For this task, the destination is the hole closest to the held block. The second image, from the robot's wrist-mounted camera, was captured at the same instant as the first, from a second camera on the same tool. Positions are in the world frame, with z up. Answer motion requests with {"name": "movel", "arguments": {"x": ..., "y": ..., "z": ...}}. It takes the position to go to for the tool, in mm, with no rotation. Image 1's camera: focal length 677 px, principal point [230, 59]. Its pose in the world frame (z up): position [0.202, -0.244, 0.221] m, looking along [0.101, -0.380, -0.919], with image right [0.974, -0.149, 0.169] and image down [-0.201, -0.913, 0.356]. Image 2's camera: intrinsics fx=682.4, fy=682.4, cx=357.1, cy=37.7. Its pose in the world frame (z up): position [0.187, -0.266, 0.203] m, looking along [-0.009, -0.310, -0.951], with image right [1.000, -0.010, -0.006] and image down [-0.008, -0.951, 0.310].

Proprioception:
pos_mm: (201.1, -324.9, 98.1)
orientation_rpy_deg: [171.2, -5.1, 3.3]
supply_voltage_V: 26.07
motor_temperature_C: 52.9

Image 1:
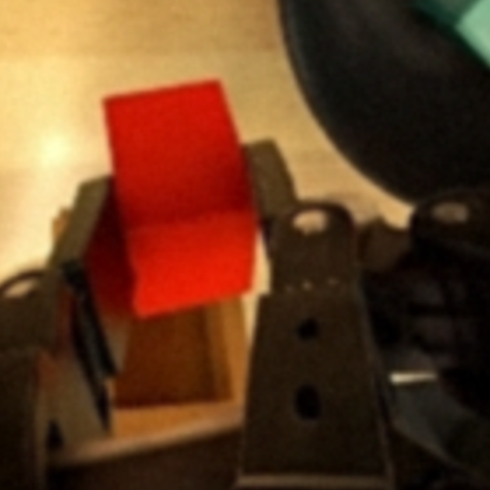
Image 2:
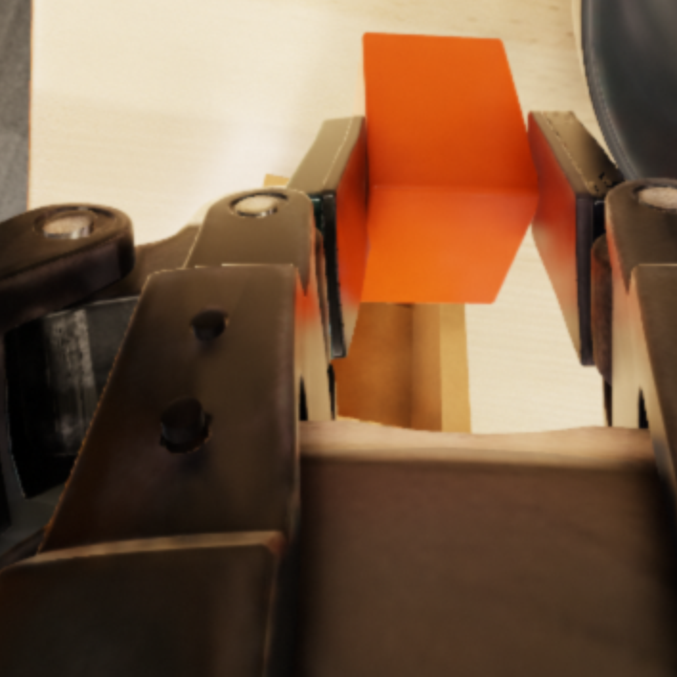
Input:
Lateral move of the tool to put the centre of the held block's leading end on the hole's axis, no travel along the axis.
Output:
{"name": "movel", "arguments": {"x": 199.4, "y": -328.5, "z": 108.1}}
